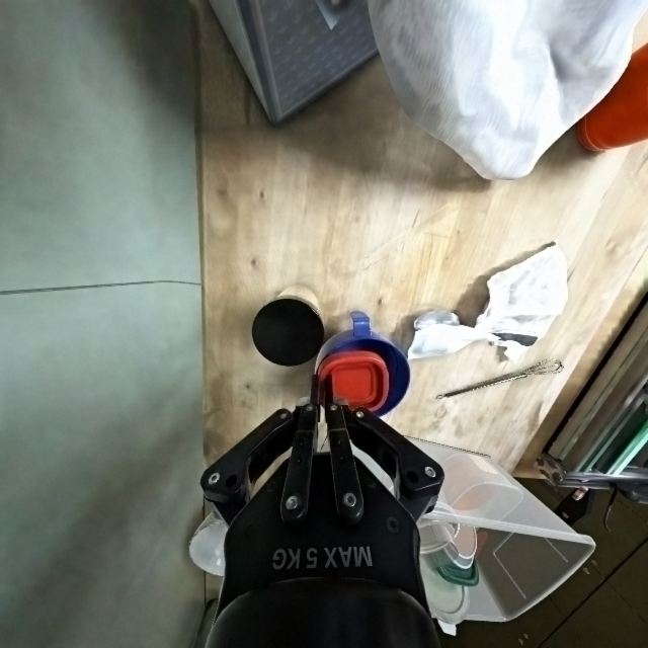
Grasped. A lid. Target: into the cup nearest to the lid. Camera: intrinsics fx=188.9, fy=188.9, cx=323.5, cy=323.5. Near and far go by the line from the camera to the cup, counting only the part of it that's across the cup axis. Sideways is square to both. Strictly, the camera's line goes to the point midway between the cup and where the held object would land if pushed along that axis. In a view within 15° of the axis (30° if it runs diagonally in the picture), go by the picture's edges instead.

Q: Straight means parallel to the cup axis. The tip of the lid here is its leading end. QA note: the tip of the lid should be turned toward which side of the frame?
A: Left

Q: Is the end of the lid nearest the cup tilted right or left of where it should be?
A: right

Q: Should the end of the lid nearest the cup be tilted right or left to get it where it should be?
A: left

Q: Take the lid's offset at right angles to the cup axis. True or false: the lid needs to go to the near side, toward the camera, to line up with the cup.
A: False

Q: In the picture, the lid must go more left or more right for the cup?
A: More right
